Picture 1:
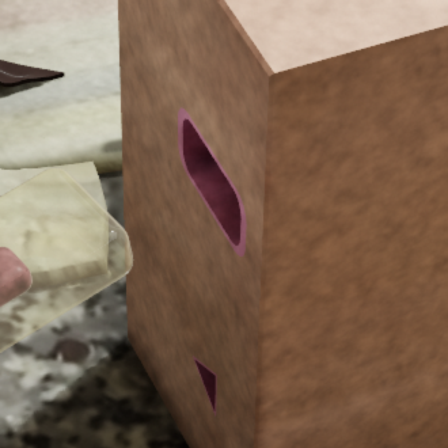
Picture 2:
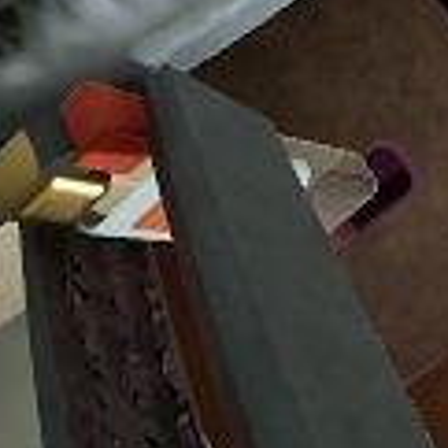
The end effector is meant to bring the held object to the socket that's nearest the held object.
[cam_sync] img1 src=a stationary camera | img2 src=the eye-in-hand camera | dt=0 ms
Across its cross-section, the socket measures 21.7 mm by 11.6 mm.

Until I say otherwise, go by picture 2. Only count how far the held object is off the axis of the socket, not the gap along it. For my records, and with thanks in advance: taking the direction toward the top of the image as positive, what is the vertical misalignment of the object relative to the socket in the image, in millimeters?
-2.7 mm

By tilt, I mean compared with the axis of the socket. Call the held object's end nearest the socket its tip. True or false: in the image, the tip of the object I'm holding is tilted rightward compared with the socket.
True
